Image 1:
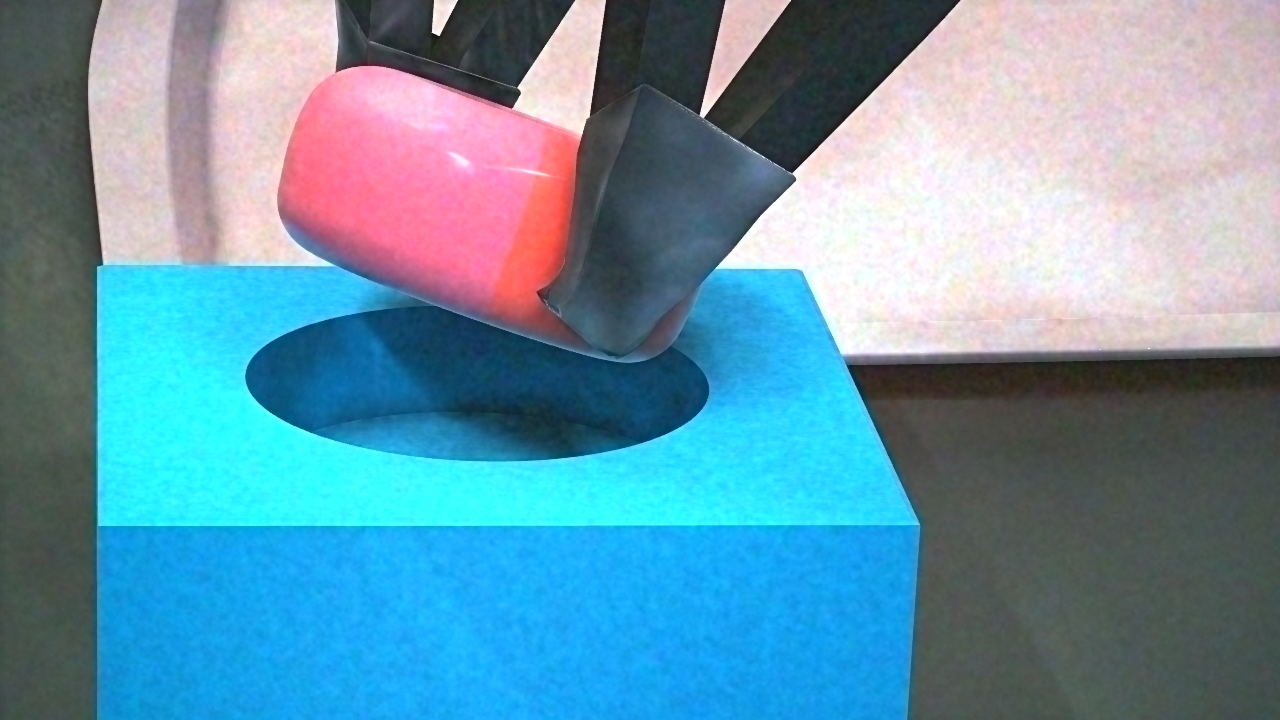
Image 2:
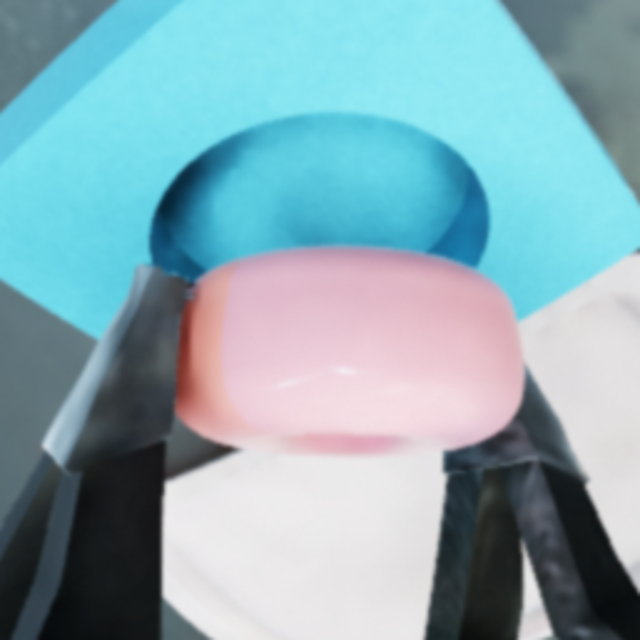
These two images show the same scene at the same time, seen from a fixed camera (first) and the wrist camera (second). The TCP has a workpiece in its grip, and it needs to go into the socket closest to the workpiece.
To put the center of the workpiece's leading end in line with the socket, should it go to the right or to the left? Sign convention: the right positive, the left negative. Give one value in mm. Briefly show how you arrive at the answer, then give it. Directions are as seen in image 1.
Leading end at [463, 305], socket at [477, 379]
Gap along the axis ≈ 9.7 mm
Pushed straight in, it lands at [461, 373]
Its miss has a component of 16.5 px to the left
Scale that way ≈ 7.42 px/mm
Offset = 16.5 / 7.42 = 2.2 mm
Final answer: 2.2
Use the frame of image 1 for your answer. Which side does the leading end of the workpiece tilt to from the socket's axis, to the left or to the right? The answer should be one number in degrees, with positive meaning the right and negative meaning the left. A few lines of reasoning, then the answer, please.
Leading end at [463, 305]
20 mm back along its center line: [513, 165]
If it were straight, that would be at [468, 162]
The difference has a component of 45.7 px to the right
At about 7.49 px/mm, that's 45.7 / 7.49 = 6.1 mm
Its tail end leans asin(6.1 / 20) = 18° that way, so its leading end points to the left
Final answer: -18
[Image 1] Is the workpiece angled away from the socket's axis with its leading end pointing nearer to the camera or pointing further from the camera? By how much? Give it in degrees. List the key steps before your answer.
If it were straight, the workpiece would be seen about 71° from end-on
It's seen about 86° from end-on
Its tail end leans 86 - 71 = 15° further from the camera, so its leading end points nearer to the camera
Final answer: Nearer, 15°
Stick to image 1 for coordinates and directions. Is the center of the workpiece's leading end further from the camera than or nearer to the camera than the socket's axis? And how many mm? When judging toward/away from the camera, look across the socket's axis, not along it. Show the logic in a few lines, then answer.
Image 1: leading end at [463, 305], socket at [477, 379]
Image 2: leading end at [346, 293], socket at [322, 252]
Let g be the gap along the axis, d the offset away from image 1's camera, and s the offset to the right in image 1
s ≈ -2.2 mm
In image 1 it looks 10.0 mm out along the axis: 0.94 g + 0.34 d = 10.0
In image 2 it looks 3.1 mm across the axis (right is positive): 0.49 d - 0.87 s = 3.1
Solving: g = 9.8 mm, d = 2.4 mm
Final answer: Further, 2.4 mm
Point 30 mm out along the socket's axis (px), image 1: [484, 166]
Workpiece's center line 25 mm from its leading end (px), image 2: [344, 436]
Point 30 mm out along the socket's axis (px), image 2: [341, 390]
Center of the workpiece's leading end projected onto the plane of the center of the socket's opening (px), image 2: [339, 253]
